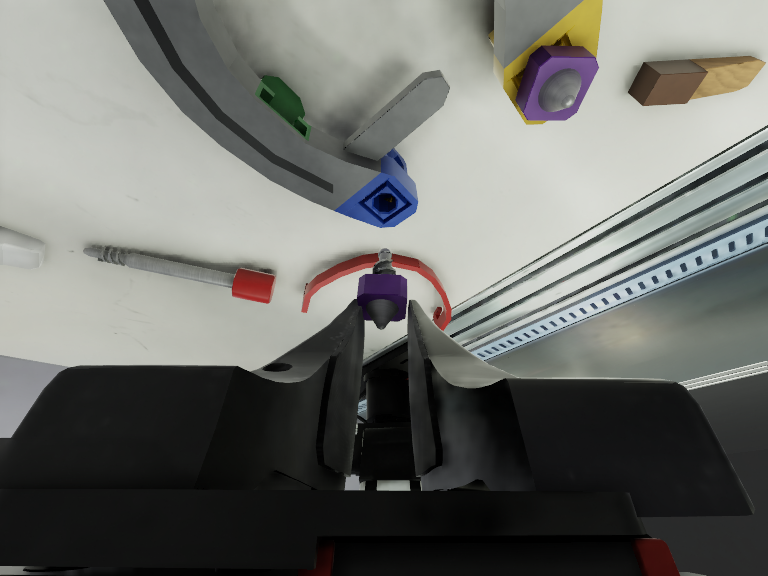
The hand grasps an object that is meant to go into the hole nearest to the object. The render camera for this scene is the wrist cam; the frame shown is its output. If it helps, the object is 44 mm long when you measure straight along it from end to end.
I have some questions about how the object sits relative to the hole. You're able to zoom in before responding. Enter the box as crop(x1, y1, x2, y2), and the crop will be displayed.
crop(290, 160, 440, 310)
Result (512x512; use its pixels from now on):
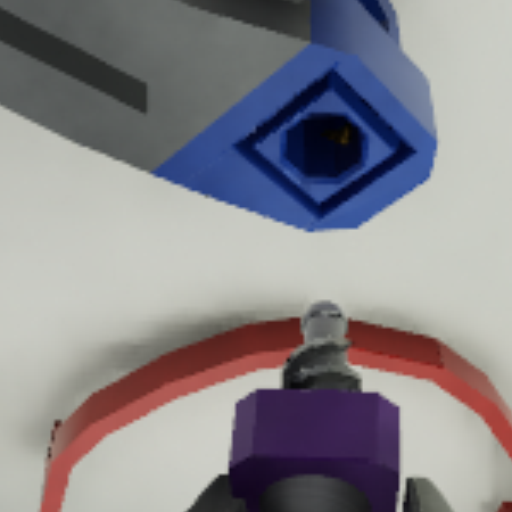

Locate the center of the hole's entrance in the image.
(324, 149)

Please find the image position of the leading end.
(324, 312)

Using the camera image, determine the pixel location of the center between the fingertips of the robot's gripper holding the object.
(315, 462)

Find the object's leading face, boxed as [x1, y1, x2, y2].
[303, 297, 346, 327]

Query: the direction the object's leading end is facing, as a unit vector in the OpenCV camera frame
[0.04, -0.79, 0.61]

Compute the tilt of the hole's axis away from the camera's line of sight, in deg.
39

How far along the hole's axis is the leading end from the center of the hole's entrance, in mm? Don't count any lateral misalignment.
25.2 mm

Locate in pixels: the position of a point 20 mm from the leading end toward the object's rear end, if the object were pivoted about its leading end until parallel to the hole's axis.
(330, 421)

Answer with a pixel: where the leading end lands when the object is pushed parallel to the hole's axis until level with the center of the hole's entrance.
(319, 196)

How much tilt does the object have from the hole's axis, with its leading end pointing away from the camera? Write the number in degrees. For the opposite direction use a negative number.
1

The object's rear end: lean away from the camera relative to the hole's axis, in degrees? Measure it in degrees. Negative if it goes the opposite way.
-1

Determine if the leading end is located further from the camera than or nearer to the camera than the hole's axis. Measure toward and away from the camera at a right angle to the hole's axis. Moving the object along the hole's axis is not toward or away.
further

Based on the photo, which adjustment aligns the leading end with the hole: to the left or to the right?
right

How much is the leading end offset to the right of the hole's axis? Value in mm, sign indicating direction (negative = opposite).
-1.1

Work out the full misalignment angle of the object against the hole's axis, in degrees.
4
